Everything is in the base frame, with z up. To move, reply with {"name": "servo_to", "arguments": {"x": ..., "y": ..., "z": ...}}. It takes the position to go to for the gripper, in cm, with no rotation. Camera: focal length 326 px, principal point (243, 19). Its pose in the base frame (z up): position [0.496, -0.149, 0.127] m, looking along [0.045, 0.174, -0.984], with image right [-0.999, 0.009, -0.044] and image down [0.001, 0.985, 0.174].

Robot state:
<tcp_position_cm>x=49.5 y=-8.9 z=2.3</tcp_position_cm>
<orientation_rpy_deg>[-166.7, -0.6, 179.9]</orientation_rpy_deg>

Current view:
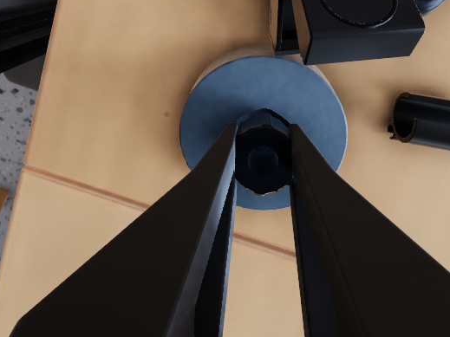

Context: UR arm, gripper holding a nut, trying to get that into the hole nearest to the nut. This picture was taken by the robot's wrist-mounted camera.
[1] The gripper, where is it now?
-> x=49.5 y=-8.9 z=2.3

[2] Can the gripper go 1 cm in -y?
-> {"name": "servo_to", "arguments": {"x": 49.5, "y": -9.9, "z": 2.3}}

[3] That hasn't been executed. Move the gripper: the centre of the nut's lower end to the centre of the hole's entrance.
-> {"name": "servo_to", "arguments": {"x": 49.5, "y": -8.7, "z": 1.6}}
